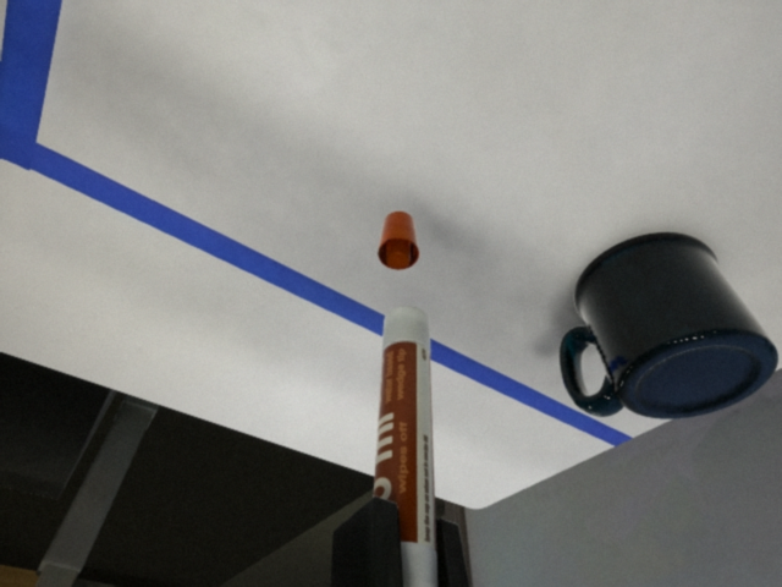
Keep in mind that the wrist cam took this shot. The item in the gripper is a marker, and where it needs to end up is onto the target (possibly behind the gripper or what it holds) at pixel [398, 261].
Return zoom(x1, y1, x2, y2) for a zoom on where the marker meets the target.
zoom(310, 220, 540, 450)
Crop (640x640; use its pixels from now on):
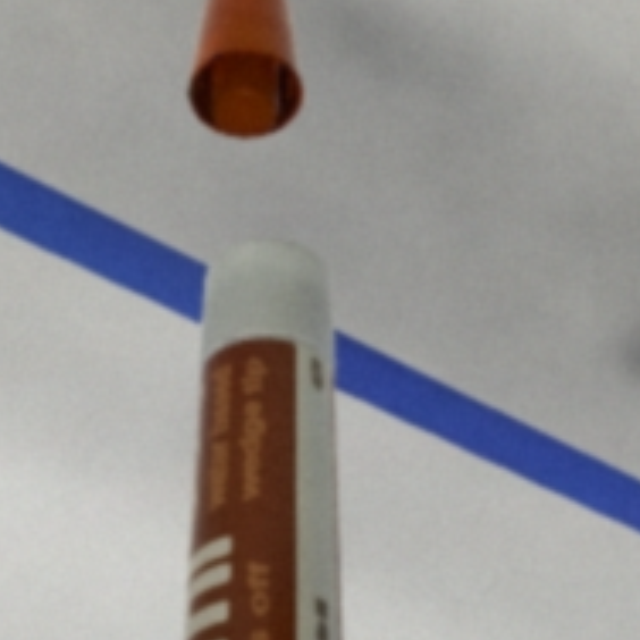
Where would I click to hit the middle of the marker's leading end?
[268, 282]
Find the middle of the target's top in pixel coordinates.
[245, 116]
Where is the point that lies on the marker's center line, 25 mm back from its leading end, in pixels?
[266, 430]
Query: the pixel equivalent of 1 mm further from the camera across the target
5.0
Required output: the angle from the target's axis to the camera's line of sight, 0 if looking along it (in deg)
39.7°
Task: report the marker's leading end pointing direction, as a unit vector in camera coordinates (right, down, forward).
[0.04, -0.69, 0.72]
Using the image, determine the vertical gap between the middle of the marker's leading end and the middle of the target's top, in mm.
33.0 mm
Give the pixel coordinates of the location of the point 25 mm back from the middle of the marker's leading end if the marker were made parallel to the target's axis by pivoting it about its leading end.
[268, 430]
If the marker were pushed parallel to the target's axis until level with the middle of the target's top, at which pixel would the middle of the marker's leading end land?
[268, 127]
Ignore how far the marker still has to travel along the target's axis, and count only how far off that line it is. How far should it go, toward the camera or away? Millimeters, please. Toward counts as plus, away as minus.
+2.1 mm
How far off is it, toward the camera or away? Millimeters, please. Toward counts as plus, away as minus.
-2.1 mm
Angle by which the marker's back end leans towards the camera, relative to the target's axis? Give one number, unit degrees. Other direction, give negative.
-0.2
